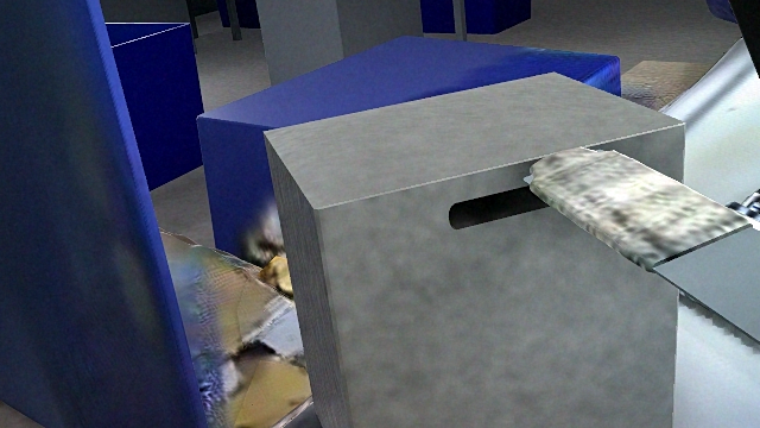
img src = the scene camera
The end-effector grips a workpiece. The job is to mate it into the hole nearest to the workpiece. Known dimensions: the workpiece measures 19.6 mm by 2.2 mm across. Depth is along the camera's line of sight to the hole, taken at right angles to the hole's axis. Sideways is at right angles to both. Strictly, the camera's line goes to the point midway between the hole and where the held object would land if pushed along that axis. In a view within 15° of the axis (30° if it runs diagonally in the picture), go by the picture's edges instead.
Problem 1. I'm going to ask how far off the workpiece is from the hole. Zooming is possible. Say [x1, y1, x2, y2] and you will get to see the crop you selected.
[340, 0, 750, 410]
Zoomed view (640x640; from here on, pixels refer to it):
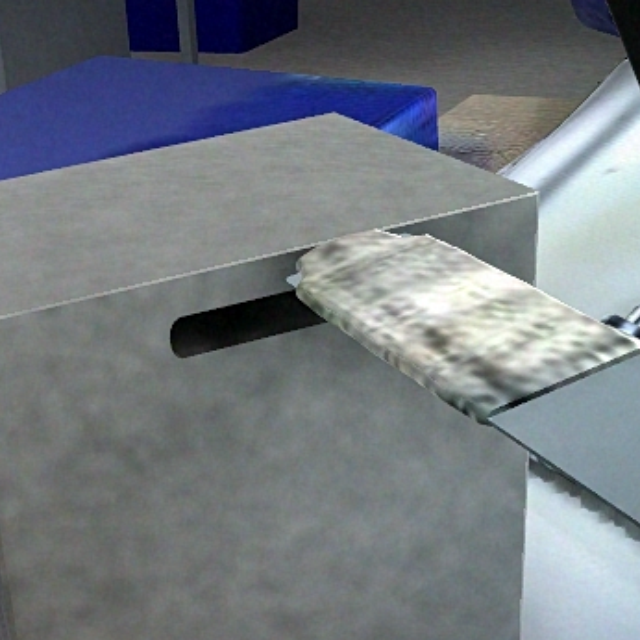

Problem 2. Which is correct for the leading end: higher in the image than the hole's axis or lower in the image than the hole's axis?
higher

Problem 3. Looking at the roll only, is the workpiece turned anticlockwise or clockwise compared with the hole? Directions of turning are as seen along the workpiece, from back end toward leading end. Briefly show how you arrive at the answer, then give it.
Across its leading end, its midline runs from (290, 263) to (373, 231)
Matched to the hole, that would run from (289, 257) to (374, 237)
So it's rolled about 8° anticlockwise
=> anticlockwise

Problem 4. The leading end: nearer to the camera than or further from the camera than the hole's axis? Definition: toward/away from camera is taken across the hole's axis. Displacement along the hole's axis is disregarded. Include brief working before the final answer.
Leading end at (332, 247), hole at (254, 320)
Gap along the axis ≈ 0.4 mm
Pushed straight in, it lands at (331, 246)
Its miss has a component of 21.2 px further from the camera
Scale that way ≈ 6.61 px/mm
Offset = 21.2 / 6.61 = 3.2 mm
=> further
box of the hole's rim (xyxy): [169, 283, 335, 356]
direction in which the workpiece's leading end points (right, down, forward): [-0.31, -0.36, 0.88]
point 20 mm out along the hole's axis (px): (333, 381)
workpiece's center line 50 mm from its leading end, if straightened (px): (610, 409)
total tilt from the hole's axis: 1 degree
